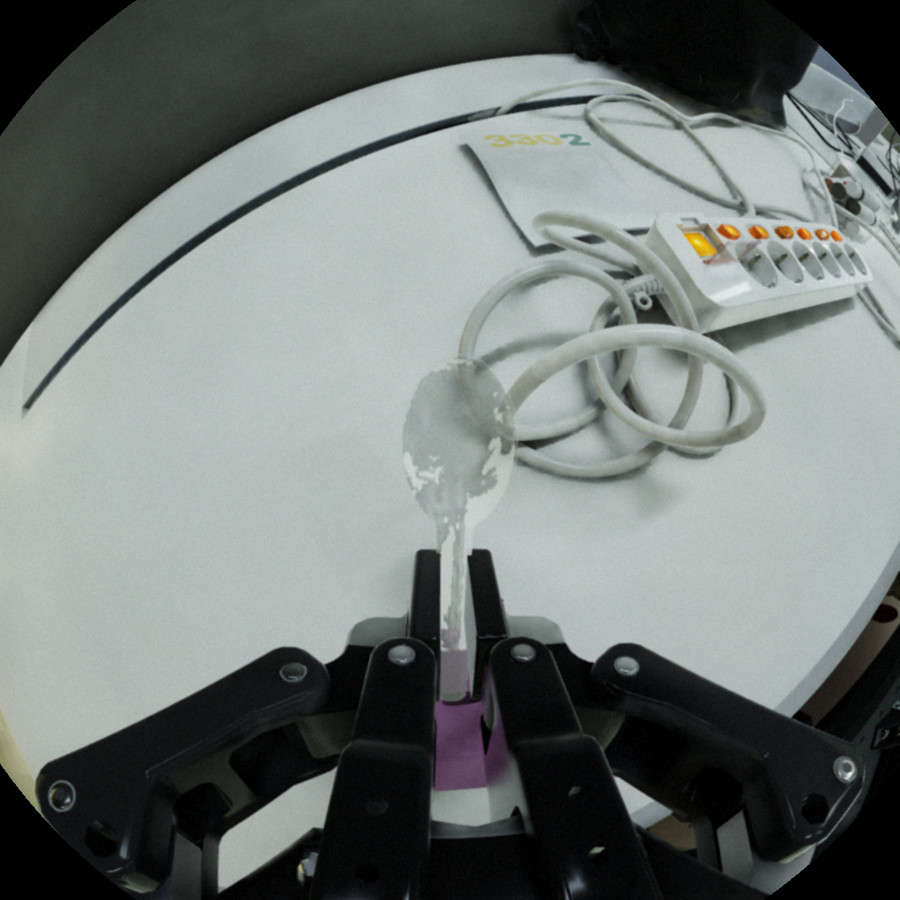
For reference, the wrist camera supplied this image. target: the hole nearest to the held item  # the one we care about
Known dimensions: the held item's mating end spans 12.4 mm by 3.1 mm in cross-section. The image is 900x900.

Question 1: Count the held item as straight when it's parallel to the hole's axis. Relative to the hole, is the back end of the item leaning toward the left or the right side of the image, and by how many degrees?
Toward the right side, 13 degrees
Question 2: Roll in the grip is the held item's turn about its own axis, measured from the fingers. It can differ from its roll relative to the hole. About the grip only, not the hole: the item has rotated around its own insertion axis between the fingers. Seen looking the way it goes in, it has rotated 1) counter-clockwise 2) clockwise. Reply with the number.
2
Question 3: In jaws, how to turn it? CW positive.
-8°
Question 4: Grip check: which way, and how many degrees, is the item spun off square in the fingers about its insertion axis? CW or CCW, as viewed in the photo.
CW 8°
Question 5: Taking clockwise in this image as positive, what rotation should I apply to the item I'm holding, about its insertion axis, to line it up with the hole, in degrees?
-7°
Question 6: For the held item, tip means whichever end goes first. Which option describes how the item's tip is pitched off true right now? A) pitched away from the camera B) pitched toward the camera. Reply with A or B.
A
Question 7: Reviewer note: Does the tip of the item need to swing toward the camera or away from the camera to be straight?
The tip needs to swing 4° toward the camera.
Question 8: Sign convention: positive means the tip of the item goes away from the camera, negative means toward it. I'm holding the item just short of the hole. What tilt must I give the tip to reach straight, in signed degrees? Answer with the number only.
-4
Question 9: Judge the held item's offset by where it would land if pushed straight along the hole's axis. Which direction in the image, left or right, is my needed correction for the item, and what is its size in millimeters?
Right, 5 mm
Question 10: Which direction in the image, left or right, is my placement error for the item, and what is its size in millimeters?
Left, 5 mm
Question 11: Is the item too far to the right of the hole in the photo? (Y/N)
N
